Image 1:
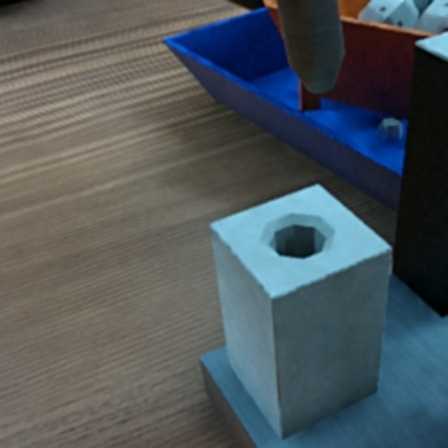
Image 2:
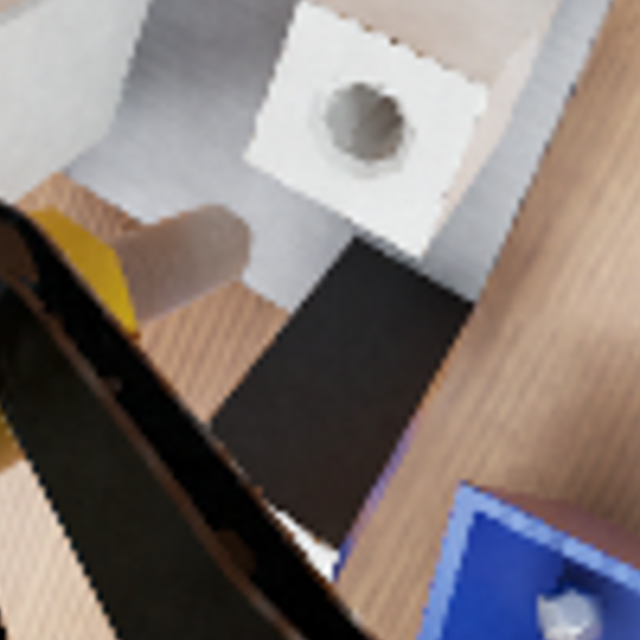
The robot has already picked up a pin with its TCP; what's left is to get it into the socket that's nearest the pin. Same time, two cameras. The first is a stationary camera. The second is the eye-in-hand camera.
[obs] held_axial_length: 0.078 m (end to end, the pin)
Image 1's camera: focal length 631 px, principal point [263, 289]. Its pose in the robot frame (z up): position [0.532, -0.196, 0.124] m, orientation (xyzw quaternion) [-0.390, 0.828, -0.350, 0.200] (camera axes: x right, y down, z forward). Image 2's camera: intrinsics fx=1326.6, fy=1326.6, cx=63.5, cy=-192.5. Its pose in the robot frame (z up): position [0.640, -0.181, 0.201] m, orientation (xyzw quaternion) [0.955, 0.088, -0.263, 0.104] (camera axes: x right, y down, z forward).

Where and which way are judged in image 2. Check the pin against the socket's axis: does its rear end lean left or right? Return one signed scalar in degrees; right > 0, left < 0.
-2
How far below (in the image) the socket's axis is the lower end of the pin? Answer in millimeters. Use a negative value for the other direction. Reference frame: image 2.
2
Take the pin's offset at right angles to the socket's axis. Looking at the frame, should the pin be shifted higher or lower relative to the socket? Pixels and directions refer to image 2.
Higher
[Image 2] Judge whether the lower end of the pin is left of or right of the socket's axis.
Left
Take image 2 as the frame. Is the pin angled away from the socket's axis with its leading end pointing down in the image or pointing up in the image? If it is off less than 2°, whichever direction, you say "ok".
Down
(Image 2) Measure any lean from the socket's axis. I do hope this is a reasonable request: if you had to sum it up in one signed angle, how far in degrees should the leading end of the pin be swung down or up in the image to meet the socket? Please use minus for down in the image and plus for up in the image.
+14°
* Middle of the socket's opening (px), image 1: [297, 235]
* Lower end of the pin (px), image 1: [321, 85]
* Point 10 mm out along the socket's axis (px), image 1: [296, 187]
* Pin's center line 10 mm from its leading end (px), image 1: [311, 24]
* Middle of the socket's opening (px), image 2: [359, 126]
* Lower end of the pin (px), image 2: [235, 235]
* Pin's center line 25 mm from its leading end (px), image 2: [116, 285]
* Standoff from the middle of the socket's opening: 28 mm
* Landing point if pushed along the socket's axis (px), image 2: [331, 137]
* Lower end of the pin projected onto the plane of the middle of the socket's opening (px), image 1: [320, 237]
